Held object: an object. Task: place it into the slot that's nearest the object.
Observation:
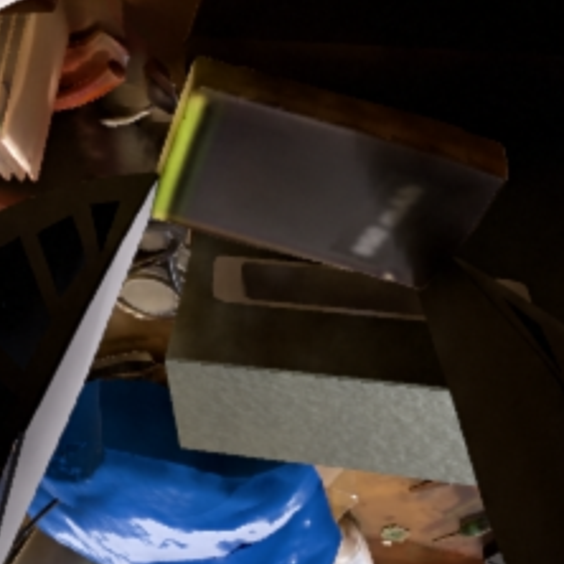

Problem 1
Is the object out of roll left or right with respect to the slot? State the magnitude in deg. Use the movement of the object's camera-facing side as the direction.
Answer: 1° right
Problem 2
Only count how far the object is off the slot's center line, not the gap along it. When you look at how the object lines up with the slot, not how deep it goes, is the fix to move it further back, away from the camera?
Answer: Yes
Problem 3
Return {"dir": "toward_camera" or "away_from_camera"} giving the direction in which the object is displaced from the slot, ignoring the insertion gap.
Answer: {"dir": "toward_camera"}
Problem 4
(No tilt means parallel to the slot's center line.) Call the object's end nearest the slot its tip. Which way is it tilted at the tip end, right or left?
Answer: left
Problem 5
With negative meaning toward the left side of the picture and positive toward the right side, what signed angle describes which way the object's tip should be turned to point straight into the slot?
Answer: +15°
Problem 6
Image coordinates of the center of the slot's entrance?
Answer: (366, 290)
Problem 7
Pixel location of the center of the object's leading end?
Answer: (290, 245)
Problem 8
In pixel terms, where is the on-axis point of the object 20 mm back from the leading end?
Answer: (316, 179)
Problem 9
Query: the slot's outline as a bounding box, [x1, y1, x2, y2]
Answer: [236, 261, 505, 323]
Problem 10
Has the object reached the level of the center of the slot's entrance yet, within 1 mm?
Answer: No
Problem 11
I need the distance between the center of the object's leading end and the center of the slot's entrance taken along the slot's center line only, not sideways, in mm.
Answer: 36.7
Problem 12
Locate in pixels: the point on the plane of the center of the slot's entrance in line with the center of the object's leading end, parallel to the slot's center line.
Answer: (294, 358)
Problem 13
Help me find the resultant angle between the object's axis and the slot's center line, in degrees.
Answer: 16
